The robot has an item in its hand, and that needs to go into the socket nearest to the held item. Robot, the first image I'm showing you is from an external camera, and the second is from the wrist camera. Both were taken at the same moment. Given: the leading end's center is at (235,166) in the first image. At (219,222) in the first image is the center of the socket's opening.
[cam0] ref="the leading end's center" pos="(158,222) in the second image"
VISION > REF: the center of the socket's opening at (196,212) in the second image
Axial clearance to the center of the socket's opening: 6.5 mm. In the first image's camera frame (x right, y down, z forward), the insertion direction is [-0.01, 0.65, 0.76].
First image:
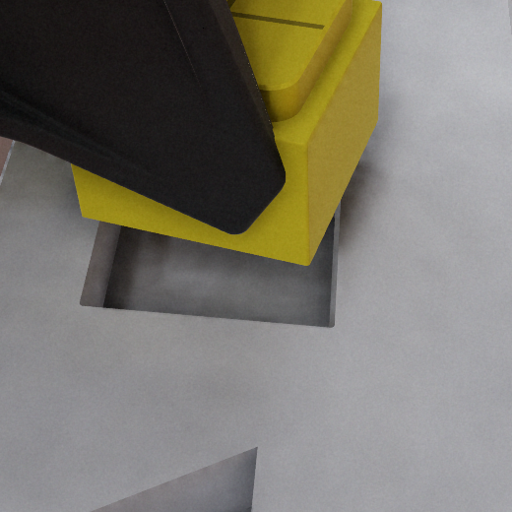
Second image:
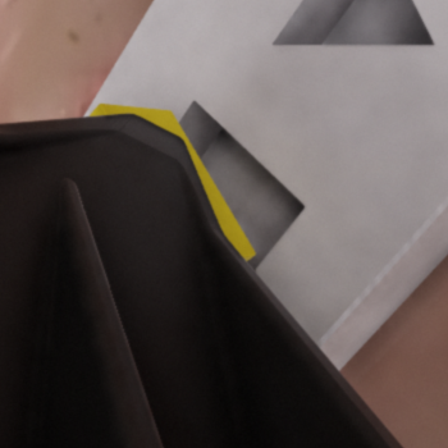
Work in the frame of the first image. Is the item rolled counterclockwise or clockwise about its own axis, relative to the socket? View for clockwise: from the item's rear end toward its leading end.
clockwise

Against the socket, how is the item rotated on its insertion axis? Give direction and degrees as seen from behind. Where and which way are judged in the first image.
Clockwise 15°

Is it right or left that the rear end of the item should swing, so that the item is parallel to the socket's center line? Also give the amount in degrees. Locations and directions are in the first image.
4° right

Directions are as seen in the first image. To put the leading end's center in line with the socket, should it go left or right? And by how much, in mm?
2.1 mm left

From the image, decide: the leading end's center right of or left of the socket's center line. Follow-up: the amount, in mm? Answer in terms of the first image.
2.1 mm right

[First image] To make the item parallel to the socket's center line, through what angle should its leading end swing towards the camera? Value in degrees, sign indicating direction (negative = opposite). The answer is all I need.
-6

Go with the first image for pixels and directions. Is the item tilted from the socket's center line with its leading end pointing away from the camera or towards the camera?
towards

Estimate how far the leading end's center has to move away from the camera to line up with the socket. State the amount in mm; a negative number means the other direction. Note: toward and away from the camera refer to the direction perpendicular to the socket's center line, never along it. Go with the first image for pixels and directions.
-4.5

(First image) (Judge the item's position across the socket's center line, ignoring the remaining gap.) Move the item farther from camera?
No

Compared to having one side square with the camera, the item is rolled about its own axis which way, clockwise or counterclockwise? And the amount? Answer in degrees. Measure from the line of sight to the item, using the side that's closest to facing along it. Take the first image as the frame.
24° clockwise

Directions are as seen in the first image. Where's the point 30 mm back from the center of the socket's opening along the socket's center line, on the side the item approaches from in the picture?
(220,50)

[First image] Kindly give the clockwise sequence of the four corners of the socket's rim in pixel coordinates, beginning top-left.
(121,132), (343,149), (334,328), (78,305)

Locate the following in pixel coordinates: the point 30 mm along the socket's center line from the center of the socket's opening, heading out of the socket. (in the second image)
(83,201)

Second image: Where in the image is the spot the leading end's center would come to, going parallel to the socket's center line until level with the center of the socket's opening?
(179,224)

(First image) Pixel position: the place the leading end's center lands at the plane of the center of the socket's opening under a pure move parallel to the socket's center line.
(234,199)
